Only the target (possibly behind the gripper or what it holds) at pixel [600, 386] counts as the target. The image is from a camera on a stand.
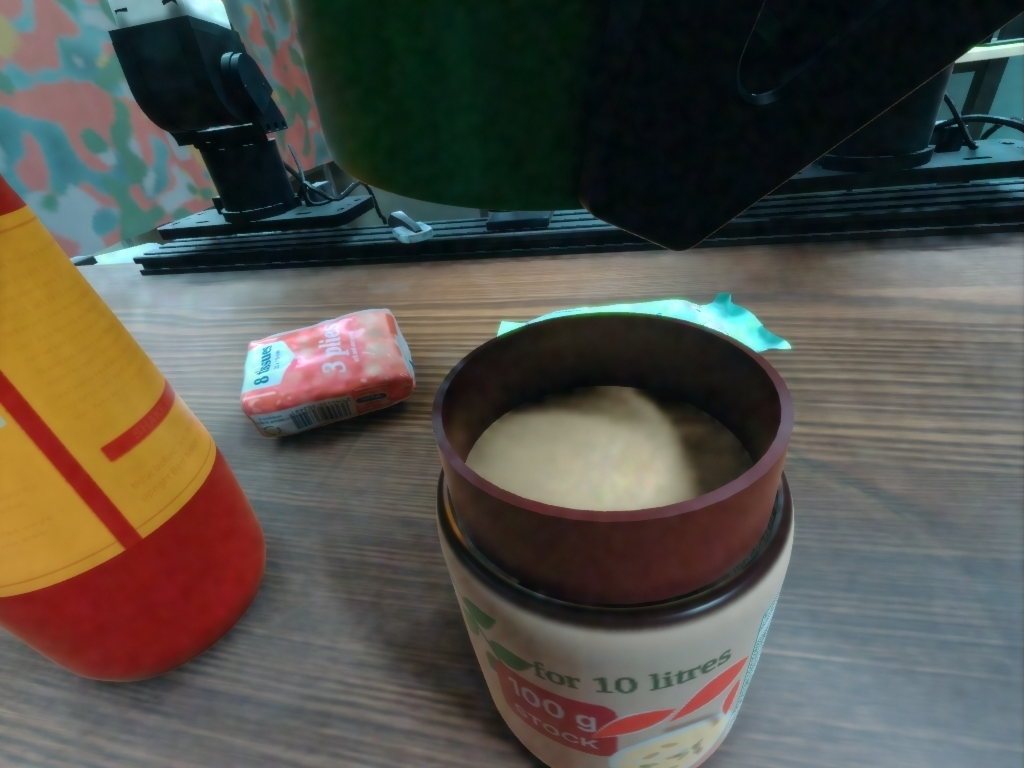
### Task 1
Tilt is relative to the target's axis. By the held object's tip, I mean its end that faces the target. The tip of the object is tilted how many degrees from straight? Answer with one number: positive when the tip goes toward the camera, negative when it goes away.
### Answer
-11°
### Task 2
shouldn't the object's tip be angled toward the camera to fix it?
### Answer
yes
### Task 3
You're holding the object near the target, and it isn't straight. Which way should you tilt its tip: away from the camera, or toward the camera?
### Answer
toward
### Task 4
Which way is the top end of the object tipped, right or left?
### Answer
It's tipped right.
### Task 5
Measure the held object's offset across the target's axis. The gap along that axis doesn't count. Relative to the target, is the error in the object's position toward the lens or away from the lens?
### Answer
Away from the lens
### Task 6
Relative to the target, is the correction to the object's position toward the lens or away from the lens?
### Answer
Toward the lens
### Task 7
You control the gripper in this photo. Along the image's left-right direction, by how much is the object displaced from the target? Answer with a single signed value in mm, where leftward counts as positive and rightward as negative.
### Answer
+7 mm
